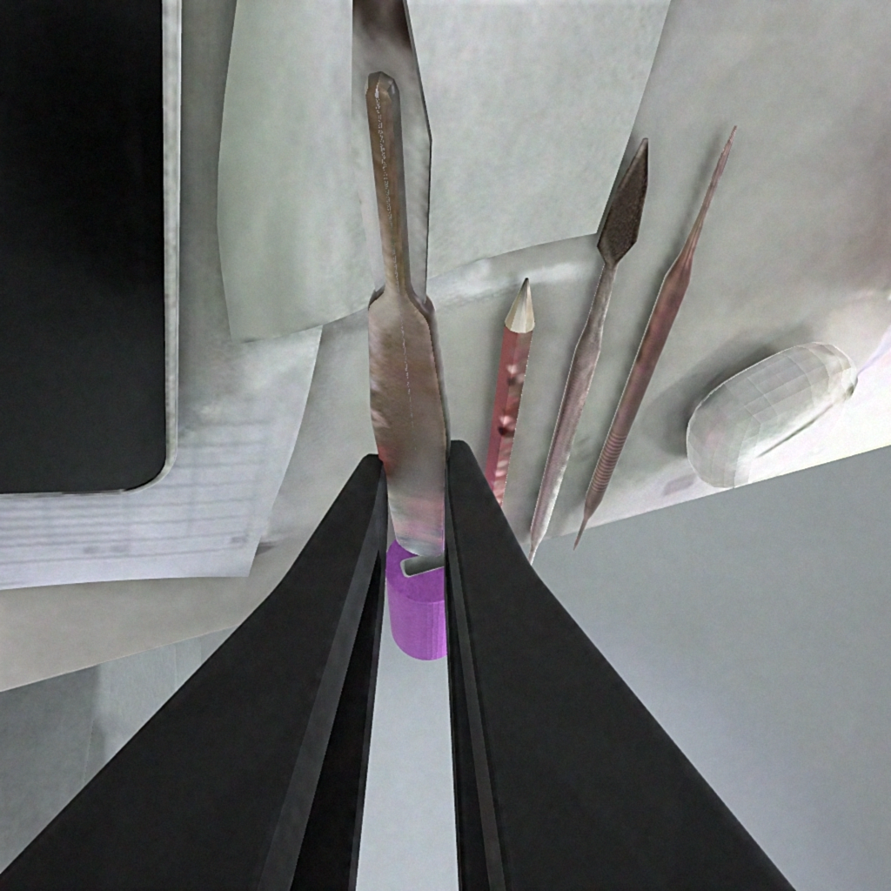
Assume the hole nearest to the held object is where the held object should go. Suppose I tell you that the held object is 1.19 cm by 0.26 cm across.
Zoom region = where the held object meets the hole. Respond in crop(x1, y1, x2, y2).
crop(280, 430, 520, 670)
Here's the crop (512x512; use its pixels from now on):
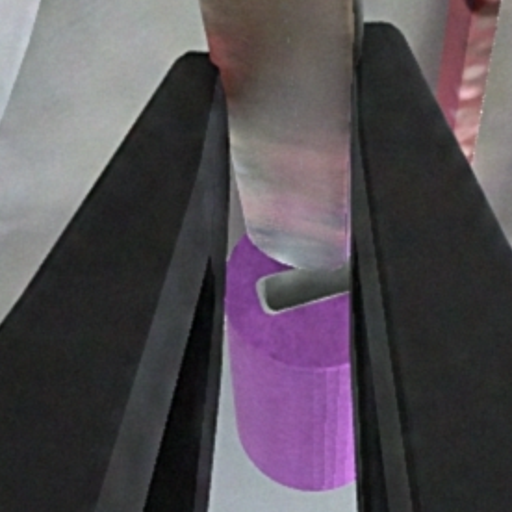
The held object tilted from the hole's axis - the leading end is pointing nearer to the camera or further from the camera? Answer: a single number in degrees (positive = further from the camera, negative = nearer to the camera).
18
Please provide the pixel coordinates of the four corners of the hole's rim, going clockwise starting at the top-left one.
(258, 280), (361, 251), (374, 283), (269, 313)
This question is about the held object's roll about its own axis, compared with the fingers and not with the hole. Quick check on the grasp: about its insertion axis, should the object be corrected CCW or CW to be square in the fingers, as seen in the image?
CCW
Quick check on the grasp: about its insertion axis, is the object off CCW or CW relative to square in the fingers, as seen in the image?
CW
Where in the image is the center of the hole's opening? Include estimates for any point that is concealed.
(316, 281)
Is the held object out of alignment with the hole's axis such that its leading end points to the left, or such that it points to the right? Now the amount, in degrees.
right, 1 degree
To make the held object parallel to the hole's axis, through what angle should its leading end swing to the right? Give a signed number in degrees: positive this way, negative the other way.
-1
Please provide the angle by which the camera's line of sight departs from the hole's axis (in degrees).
29 degrees
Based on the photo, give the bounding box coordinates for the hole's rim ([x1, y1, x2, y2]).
[258, 251, 374, 313]
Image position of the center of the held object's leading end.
(300, 258)
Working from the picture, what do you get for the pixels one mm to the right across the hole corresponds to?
7.5
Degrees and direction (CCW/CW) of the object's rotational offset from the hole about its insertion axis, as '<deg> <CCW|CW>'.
34 CW
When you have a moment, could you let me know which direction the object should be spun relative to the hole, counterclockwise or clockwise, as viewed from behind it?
Counterclockwise
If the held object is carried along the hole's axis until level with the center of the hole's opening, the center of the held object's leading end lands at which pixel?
(300, 309)
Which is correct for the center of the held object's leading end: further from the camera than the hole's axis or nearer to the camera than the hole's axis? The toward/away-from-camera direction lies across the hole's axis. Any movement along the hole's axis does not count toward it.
nearer
